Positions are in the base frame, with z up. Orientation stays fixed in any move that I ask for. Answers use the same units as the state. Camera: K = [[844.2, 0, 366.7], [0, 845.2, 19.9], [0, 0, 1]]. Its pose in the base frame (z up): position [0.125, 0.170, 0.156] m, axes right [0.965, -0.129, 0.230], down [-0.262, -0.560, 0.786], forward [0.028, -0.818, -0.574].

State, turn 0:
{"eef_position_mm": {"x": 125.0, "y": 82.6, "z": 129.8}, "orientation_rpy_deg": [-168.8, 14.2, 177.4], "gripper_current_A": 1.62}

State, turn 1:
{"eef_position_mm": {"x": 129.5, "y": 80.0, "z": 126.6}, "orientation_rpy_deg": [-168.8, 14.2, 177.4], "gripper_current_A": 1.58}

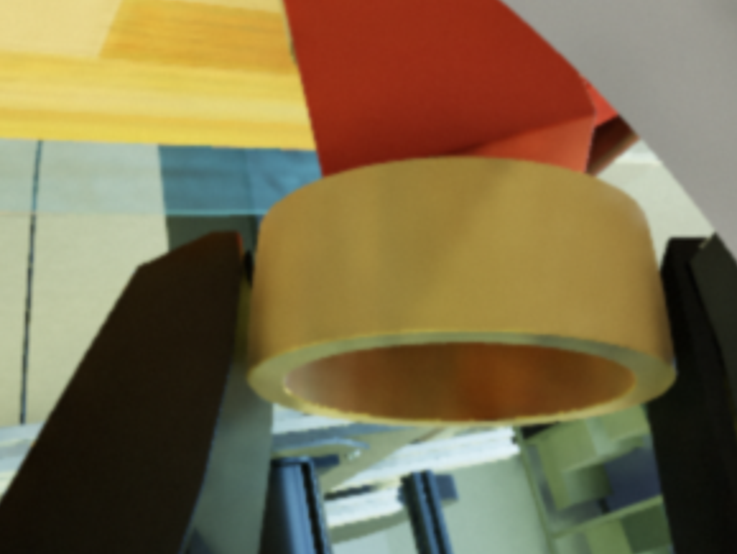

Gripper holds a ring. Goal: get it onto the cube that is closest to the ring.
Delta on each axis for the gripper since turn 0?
{"x": 4.5, "y": -2.6, "z": -3.2}
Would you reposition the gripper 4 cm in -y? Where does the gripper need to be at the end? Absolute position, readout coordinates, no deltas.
{"x": 129.5, "y": 40.0, "z": 126.6}
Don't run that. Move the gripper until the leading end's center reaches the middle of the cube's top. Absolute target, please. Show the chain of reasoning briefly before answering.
Now at {"x": 129.5, "y": 80.0, "z": 126.6}
Move by {"x": 3.4, "y": -5.4, "z": -5.5}
x: 129.5 + 3.4 = 132.9
y: 80.0 - 5.4 = 74.6
z: 126.6 - 5.5 = 121.1
Final answer: {"x": 132.9, "y": 74.6, "z": 121.1}
